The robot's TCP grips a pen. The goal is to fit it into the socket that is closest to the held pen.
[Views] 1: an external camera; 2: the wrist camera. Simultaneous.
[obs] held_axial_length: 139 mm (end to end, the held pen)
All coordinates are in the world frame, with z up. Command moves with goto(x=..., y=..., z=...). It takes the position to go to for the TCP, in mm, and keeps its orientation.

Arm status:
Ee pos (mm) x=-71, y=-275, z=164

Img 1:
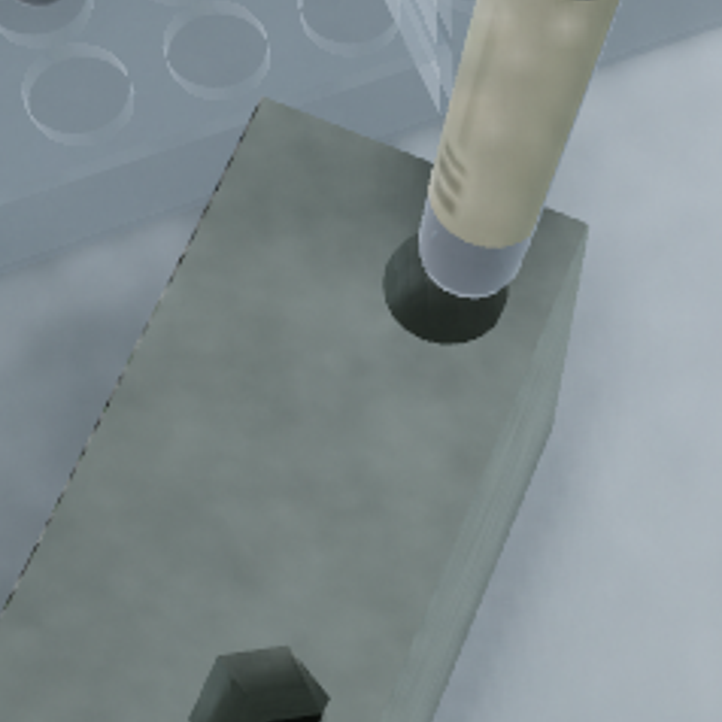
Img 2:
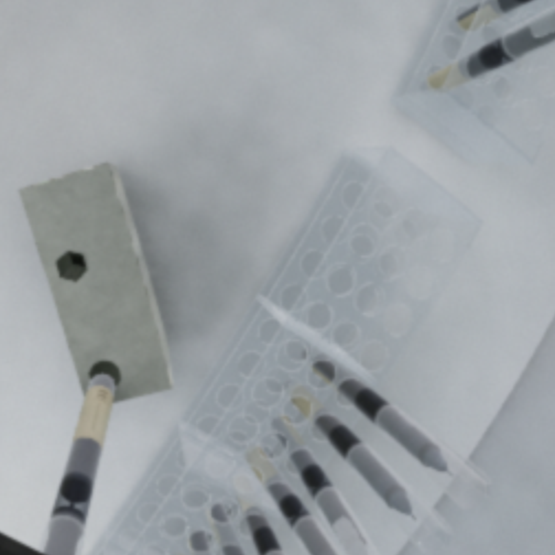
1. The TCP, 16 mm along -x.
goto(x=-87, y=-275, z=164)
